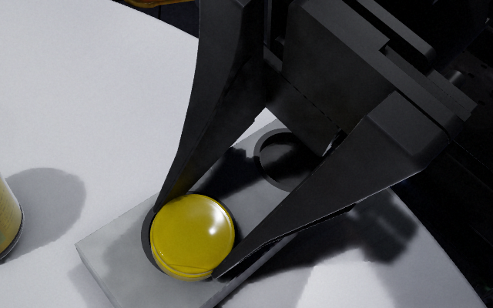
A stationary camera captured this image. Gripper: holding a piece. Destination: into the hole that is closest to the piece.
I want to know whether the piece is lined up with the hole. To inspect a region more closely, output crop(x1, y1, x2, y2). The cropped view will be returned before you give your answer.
crop(100, 118, 290, 308)
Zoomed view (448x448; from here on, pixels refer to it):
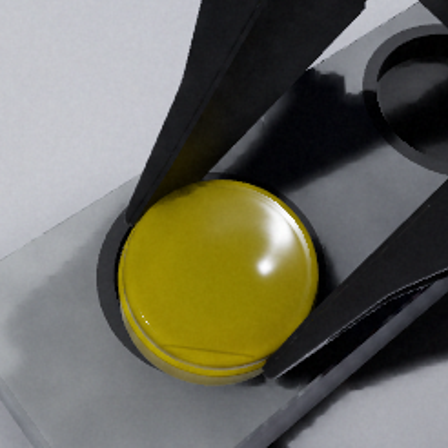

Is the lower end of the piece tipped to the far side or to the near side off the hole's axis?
Far side

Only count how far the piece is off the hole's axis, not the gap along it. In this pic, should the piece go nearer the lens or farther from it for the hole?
Farther

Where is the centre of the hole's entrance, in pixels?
(213, 269)

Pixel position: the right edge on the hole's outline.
(310, 276)

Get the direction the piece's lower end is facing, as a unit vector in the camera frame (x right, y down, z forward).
[-0.22, 0.49, 0.85]

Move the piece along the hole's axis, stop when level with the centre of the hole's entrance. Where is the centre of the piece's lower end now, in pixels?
(214, 298)
